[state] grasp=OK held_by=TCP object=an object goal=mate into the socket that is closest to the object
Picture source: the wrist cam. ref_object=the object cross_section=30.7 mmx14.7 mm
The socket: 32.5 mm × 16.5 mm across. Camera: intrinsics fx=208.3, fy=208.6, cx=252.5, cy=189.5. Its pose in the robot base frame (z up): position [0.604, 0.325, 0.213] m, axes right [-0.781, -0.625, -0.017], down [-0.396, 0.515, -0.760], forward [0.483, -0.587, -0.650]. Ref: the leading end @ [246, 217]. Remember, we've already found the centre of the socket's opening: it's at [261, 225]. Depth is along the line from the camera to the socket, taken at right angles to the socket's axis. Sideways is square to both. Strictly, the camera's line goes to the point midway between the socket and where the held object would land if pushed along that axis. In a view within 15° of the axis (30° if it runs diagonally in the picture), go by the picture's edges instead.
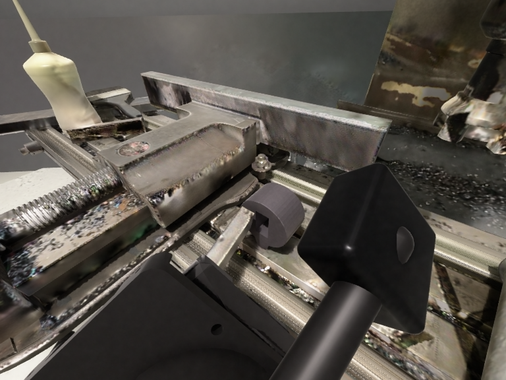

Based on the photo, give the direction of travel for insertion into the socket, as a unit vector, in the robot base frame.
[0.00, -1.00, 0.00]
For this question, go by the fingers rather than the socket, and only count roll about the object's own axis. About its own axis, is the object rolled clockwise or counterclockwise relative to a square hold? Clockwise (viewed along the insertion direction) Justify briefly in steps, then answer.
Across its leading end, its midline runs from [240, 213] to [252, 220]
Square in the fingers, that would run from [241, 212] to [251, 222]
So it's rolled about 30° counterclockwise
Answer: counterclockwise
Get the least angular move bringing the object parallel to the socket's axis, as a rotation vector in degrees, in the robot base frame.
[6, 0, -9]
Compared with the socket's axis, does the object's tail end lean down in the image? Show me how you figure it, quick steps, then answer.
Leading end at [246, 217]
30 mm back along its center line: [230, 239]
If it were straight, that would be at [226, 235]
The difference has a component of 5.8 px down in the image
At about 1.05 px/mm, that's 5.8 / 1.05 = 5.5 mm
Its tail end leans asin(5.5 / 30) = 11° that way, so its leading end points up in the image
Answer: yes
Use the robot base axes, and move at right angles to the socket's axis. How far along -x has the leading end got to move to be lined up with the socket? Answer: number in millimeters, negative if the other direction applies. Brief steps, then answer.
Move down in the image ≈ 16.7 mm, along [-0.88, 0.00, -0.48]
Move farther from the camera ≈ -0.6 mm, along [0.48, 0.00, -0.88]
x: 16.7 × -0.88 + -0.6 × 0.48 = -15.0 mm
Answer: 15.0
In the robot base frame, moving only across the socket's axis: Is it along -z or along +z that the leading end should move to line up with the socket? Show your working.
Move down in the image ≈ 16.7 mm, along [-0.88, 0.00, -0.48]
Move farther from the camera ≈ -0.6 mm, along [0.48, 0.00, -0.88]
z: 16.7 × -0.48 + -0.6 × -0.88 = -7.5 mm
Answer: -z
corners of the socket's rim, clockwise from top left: [255, 210], [268, 218], [267, 238], [255, 230]
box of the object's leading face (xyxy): [239, 206, 254, 227]
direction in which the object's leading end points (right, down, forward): [0.49, -0.64, 0.59]
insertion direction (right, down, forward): [0.62, -0.52, 0.59]
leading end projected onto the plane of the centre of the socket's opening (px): [250, 213]
